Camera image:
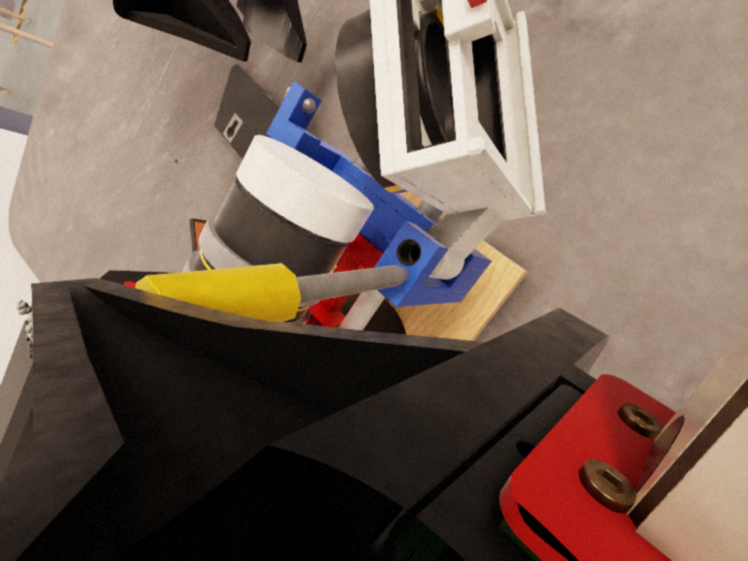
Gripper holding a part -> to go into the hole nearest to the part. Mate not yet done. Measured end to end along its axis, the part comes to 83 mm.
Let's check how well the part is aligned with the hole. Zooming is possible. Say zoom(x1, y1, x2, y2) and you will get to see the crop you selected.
zoom(320, 210, 440, 330)
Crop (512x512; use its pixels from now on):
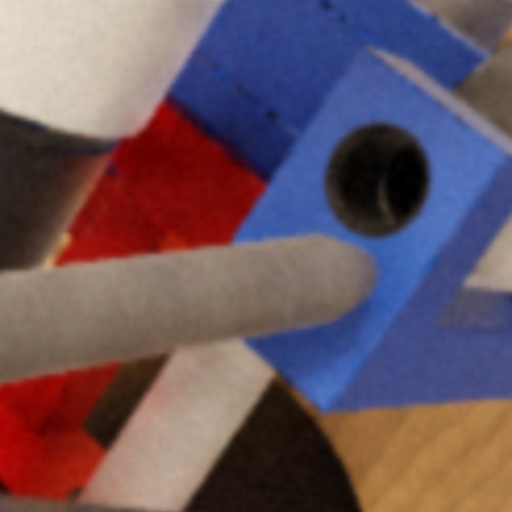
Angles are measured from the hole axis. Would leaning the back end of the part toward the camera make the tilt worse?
No
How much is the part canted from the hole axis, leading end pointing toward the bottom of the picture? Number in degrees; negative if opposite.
-8
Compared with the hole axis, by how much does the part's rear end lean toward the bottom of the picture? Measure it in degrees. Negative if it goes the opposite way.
8
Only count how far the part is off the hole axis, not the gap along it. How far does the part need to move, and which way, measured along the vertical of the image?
8 mm toward the top
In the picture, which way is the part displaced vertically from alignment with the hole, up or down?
Down
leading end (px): (358, 272)
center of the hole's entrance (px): (377, 179)
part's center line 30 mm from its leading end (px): (92, 313)
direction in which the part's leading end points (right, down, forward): [0.66, -0.10, 0.75]
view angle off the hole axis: 25°
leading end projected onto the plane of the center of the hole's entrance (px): (367, 273)
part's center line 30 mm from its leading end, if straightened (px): (162, 259)
